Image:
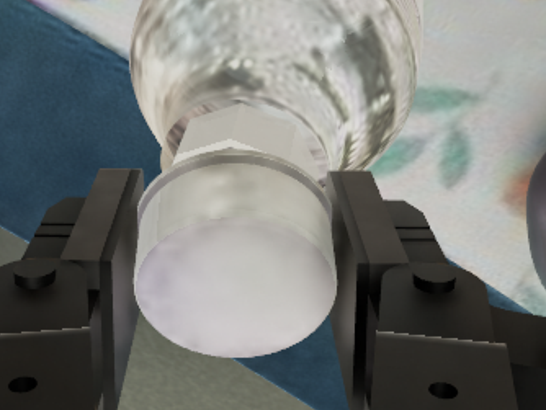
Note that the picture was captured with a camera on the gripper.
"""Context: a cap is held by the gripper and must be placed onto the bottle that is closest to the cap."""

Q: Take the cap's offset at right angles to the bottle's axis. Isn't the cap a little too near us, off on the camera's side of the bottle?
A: Yes
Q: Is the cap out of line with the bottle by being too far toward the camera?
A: Yes
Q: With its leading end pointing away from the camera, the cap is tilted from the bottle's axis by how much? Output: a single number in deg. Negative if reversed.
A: -1
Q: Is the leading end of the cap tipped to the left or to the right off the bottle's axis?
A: left
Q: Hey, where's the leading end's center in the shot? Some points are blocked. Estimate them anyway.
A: (234, 226)
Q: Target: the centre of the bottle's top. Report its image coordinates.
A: (234, 203)
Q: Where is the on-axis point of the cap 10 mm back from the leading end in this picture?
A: (234, 272)
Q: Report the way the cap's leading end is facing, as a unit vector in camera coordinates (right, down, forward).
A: [0.02, -0.55, 0.84]
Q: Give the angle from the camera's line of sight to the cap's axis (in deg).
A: 43
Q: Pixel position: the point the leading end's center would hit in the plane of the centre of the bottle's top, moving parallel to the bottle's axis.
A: (242, 196)
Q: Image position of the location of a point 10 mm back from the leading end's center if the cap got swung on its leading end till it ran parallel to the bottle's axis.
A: (223, 269)
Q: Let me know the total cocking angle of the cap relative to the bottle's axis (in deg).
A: 10
